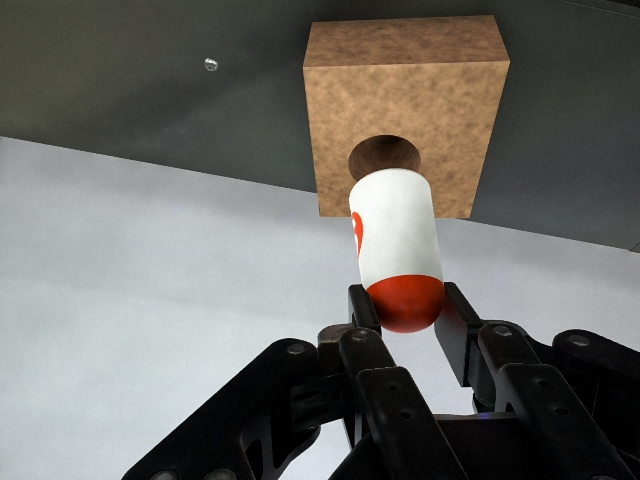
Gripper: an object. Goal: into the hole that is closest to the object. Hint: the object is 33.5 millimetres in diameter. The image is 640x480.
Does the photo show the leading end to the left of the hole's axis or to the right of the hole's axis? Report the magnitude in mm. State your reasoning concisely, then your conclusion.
Leading end at (388, 191), hole at (384, 164)
Gap along the axis ≈ 28.5 mm
Pushed straight in, it lands at (387, 148)
Its miss has a component of 3.9 px to the right
Scale that way ≈ 2.16 px/mm
Offset = 3.9 / 2.16 = 1.8 mm
So: right, 1.8 mm
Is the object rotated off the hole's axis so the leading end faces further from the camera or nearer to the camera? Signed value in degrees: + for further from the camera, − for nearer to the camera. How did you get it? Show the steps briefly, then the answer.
If it were straight, the object would be seen about 44° from end-on
It's seen about 53° from end-on
Its back end leans 53 - 44 = 9° further from the camera, so its leading end points nearer to the camera
So: -9
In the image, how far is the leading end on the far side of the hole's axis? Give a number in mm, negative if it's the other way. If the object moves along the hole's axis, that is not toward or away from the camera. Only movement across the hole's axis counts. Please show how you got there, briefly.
Leading end at (388, 191), hole at (384, 164)
Gap along the axis ≈ 28.5 mm
Pushed straight in, it lands at (387, 148)
Its miss has a component of 15.9 px nearer to the camera
Scale that way ≈ 1.67 px/mm
Offset = 15.9 / 1.67 = 9.5 mm
So: -9.5
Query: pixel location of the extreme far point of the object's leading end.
(388, 213)
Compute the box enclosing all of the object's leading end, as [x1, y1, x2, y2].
[350, 165, 427, 213]
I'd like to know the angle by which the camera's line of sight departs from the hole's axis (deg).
40 degrees
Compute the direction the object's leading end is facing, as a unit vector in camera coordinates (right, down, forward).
[-0.04, -0.85, 0.52]
